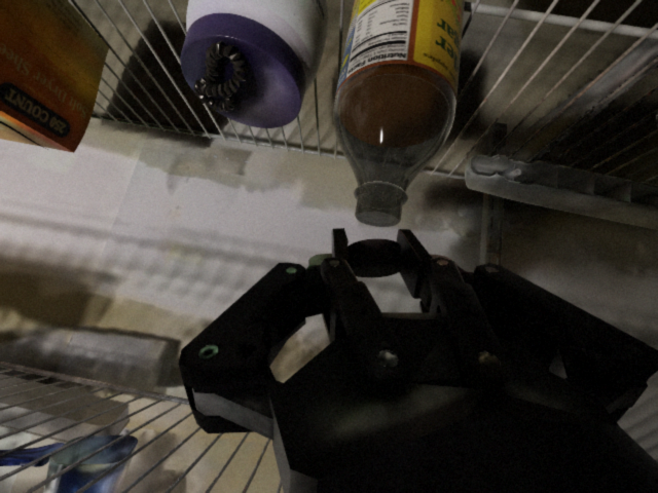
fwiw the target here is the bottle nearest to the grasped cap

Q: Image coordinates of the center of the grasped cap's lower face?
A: [372, 249]
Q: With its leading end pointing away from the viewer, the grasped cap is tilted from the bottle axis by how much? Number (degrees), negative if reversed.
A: 6
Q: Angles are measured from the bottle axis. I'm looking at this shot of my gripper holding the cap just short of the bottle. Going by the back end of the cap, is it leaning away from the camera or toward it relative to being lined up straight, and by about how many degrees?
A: Toward the camera, 6°
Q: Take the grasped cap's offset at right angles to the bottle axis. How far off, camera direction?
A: 7 mm too far from the camera.
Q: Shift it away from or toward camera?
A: Toward
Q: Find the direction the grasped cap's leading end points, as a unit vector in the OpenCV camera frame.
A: [-0.01, -0.93, 0.36]
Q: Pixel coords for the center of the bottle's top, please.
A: [376, 219]
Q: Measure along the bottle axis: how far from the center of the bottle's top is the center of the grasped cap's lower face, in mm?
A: 14 mm
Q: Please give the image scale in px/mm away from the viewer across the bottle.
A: 0.7
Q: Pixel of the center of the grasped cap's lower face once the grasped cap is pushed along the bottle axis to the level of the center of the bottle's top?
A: [376, 224]
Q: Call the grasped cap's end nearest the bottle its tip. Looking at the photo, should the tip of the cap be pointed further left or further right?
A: It should be pointed further right.
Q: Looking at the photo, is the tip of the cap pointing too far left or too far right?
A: It's pointing too far left.
